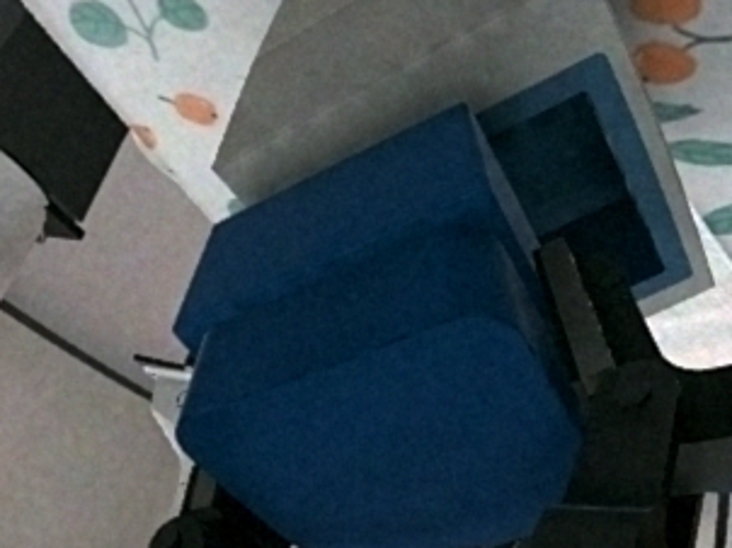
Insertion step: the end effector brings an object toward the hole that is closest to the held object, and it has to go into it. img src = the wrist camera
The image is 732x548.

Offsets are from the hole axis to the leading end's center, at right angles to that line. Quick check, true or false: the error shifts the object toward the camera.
True

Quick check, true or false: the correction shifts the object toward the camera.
False

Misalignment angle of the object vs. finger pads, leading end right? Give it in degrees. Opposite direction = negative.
1

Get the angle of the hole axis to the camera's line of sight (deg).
43

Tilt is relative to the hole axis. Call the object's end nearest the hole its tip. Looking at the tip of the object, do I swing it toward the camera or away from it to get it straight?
Toward

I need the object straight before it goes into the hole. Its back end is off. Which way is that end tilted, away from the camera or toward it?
Toward the camera.

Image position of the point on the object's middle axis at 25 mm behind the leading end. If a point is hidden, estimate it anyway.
[401, 344]

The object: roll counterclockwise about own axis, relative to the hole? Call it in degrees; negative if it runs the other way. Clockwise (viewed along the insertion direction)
-3

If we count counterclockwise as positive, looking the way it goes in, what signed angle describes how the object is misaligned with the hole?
-3°

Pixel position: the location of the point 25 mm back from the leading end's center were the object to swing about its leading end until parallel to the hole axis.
[402, 354]

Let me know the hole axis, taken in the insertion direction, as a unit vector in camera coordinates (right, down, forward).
[0.00, -0.57, 0.82]

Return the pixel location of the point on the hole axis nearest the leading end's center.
[522, 275]

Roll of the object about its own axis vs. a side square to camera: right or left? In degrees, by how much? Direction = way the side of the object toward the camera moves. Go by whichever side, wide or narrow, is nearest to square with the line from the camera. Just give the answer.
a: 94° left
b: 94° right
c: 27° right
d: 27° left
d

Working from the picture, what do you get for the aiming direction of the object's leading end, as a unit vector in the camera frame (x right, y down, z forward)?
[0.00, -0.46, 0.89]

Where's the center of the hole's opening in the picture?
[516, 245]

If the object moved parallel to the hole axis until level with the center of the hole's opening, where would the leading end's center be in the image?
[399, 240]
